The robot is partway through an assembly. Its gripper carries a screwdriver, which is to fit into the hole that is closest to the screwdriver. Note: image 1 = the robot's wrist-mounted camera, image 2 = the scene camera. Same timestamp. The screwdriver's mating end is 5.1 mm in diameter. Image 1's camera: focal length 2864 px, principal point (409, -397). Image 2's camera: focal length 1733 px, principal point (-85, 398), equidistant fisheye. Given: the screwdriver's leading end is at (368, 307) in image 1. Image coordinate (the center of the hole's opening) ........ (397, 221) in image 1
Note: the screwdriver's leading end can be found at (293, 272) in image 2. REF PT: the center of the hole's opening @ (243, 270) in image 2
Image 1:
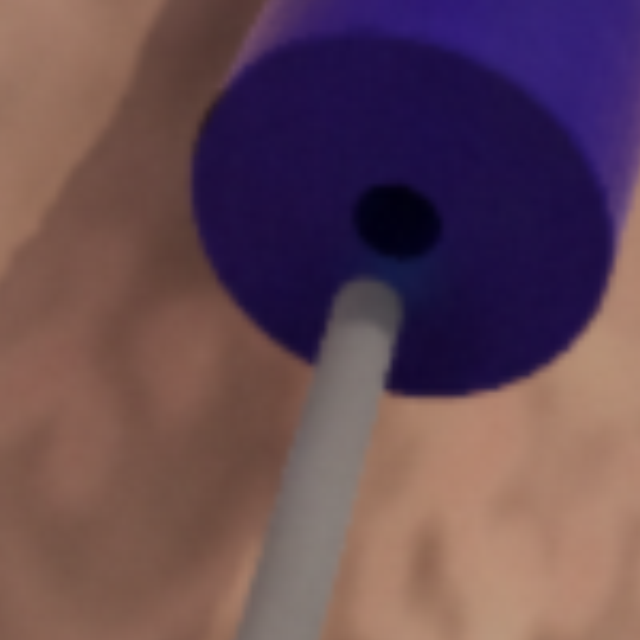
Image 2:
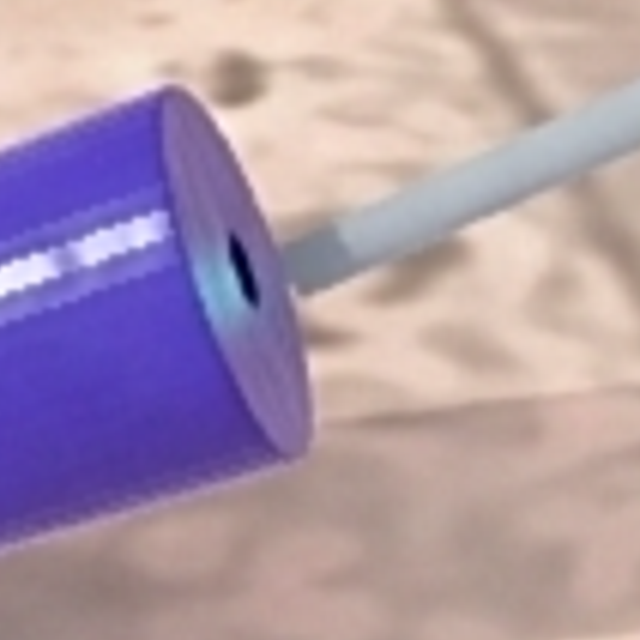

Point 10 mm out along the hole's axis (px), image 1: (364, 301)
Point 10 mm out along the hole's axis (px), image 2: (355, 232)
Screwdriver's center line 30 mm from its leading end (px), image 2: (609, 128)
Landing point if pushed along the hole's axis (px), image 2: (263, 282)
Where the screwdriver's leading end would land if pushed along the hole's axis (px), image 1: (377, 285)
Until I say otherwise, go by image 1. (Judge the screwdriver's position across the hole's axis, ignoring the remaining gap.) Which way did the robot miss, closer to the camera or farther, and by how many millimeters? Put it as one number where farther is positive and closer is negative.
+6 mm
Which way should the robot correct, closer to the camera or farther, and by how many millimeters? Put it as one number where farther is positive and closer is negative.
-6 mm
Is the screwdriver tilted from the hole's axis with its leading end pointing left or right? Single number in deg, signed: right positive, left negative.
-4
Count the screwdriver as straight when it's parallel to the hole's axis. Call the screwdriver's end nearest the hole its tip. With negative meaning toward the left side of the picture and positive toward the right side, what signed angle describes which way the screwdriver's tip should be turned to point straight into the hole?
+4°
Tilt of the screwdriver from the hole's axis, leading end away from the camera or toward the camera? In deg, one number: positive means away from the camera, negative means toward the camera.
6
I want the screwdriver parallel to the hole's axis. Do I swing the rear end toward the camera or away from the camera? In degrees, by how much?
Away, 6°
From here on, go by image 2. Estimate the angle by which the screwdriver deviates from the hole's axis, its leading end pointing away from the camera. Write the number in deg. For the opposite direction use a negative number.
5
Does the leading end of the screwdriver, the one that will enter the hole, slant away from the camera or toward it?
away
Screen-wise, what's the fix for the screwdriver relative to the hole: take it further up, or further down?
Take it further up on the screen.
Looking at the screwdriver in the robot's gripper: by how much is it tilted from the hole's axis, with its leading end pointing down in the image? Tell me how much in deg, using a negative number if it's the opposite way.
5
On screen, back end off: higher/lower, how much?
Higher, 5°
